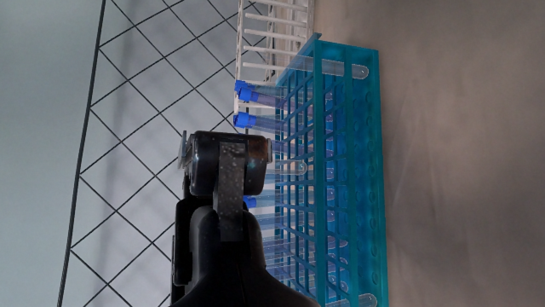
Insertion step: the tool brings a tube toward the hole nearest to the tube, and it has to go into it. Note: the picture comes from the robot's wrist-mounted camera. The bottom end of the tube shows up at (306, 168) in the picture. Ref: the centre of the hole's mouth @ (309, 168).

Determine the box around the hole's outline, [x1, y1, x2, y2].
[305, 155, 314, 180]
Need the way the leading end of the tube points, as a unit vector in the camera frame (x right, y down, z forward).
[0.94, 0.06, 0.33]
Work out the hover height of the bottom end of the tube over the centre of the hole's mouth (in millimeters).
4.1
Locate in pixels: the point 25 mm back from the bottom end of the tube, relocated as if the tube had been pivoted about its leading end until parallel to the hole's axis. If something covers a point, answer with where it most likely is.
(277, 167)
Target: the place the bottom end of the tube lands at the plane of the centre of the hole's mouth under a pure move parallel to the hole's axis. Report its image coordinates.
(311, 168)
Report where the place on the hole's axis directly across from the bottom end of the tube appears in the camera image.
(305, 168)
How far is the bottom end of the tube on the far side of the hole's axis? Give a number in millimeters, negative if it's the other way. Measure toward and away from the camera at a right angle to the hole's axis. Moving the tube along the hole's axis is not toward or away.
-2.9
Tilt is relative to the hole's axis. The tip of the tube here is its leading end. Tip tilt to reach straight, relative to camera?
3° toward the camera.
